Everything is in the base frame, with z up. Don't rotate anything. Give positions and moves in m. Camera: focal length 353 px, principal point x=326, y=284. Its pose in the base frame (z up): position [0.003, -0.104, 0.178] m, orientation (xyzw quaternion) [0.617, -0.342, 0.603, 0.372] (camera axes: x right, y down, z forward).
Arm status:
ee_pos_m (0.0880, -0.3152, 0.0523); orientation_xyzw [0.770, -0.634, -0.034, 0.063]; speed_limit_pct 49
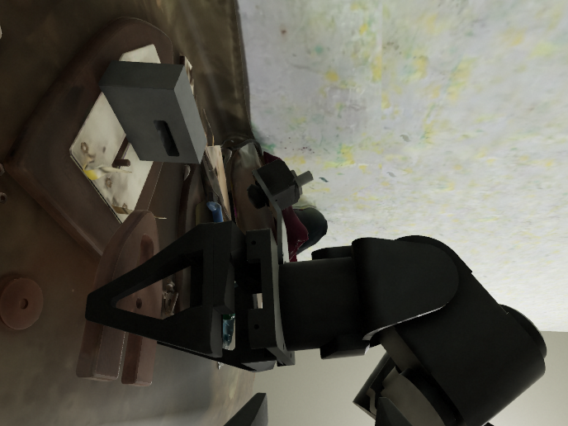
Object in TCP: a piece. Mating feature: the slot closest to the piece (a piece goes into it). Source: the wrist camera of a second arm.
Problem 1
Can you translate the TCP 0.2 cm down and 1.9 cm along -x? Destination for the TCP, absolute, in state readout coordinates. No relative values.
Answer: (0.0690, -0.3152, 0.0503)
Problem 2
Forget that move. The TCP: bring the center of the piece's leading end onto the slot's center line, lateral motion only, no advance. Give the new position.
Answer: (0.0880, -0.3137, 0.0481)
